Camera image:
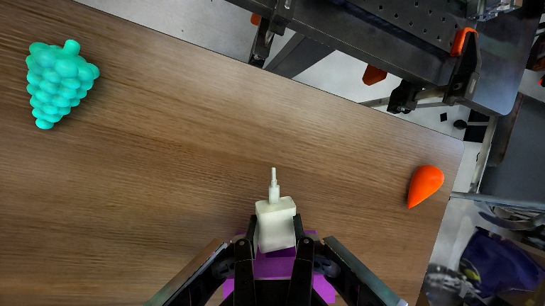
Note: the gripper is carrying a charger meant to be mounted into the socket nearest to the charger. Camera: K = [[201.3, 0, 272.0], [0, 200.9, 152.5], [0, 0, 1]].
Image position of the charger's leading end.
(276, 249)
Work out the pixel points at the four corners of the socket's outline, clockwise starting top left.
(265, 245), (298, 243), (302, 256), (264, 257)
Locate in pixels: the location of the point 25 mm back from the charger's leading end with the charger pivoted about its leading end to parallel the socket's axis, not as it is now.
(275, 227)
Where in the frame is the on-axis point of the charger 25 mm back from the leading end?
(275, 230)
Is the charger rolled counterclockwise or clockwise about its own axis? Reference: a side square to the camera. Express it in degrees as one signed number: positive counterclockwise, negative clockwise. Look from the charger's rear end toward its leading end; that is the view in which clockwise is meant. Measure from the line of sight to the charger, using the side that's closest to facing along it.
+14
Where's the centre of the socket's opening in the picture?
(282, 250)
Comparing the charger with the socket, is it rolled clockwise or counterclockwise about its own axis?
counterclockwise
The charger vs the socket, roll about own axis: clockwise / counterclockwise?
counterclockwise
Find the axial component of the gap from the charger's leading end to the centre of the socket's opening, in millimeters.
2.7 mm
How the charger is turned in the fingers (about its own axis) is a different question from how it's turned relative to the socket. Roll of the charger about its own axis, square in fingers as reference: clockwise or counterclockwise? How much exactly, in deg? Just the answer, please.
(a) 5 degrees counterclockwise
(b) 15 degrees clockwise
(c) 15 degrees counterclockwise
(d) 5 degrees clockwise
c
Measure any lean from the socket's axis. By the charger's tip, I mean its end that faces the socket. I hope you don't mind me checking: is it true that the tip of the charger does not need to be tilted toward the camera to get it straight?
No
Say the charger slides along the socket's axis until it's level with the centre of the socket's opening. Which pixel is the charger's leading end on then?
(276, 251)
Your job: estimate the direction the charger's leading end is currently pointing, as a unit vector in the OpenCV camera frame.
[0.02, 0.93, 0.36]
